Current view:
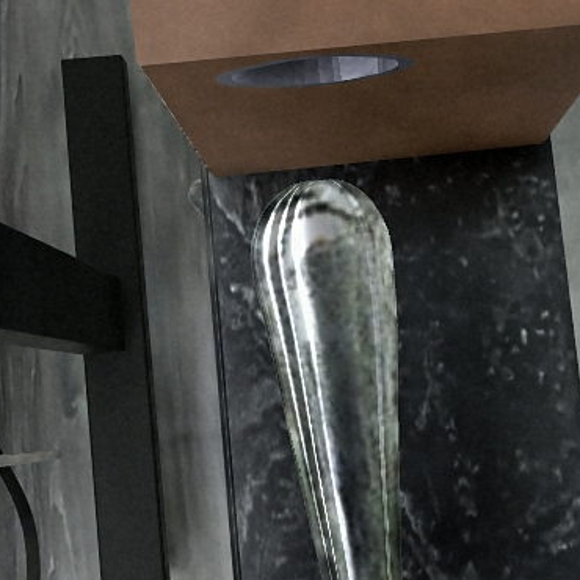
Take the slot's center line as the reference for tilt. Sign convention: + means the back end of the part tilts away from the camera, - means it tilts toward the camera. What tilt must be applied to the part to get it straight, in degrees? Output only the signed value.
-13.0
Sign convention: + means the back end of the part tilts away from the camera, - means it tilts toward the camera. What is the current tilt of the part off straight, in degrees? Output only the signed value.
+13.0
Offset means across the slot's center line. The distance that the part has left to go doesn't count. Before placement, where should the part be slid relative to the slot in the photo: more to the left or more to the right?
It should be slid more to the right.
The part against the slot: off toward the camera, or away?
toward the camera
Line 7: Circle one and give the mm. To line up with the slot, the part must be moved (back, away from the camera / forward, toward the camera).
Back, away from the camera, 7.7 mm
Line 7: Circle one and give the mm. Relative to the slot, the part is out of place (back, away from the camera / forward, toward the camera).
Forward, toward the camera, 7.7 mm
